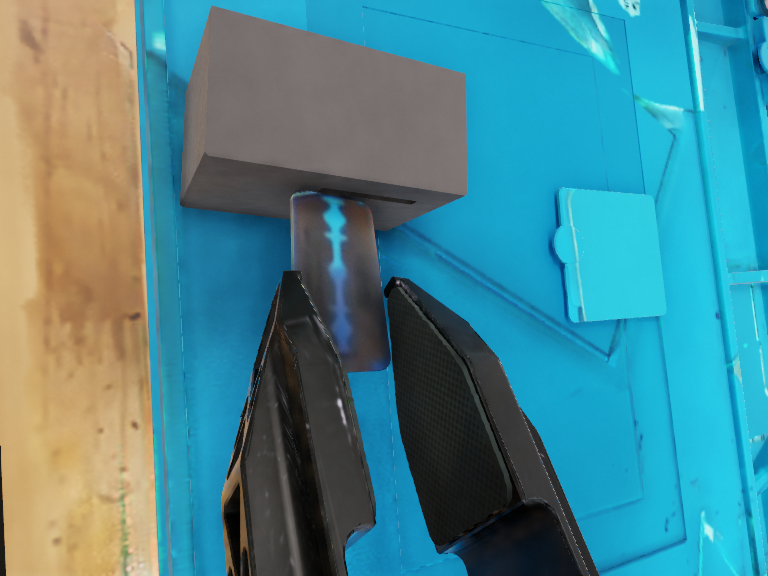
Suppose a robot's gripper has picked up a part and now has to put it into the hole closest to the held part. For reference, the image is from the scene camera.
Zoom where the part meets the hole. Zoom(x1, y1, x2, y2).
zoom(160, 180, 460, 480)
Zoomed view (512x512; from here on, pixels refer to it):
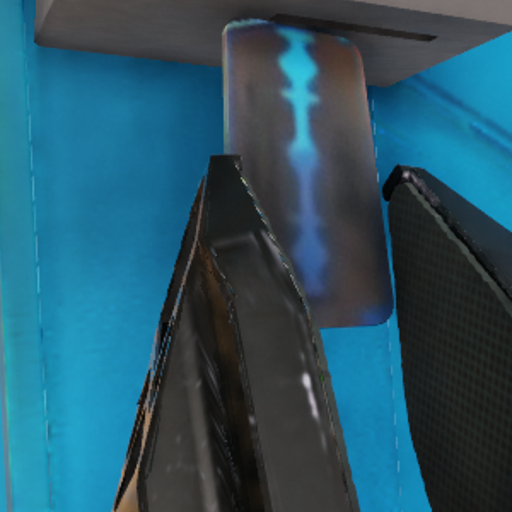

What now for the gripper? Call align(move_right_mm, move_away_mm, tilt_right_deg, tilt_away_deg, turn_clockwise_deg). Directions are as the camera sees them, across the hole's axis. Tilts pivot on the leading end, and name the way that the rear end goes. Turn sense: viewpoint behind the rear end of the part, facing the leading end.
align(8.4, 3.0, -4, 12, -8)

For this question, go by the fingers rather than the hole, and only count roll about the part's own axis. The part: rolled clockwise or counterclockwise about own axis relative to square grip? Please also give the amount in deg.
Clockwise, 7 degrees

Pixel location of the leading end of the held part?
[294, 27]

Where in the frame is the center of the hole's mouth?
[356, 28]

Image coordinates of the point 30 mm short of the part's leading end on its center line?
[308, 244]

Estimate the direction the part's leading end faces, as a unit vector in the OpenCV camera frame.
[-0.09, -0.94, 0.32]

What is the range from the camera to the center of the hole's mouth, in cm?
13.2 cm

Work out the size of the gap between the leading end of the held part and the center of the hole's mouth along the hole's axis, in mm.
1.0 mm

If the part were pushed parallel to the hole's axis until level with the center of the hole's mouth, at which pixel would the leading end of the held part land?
[294, 20]
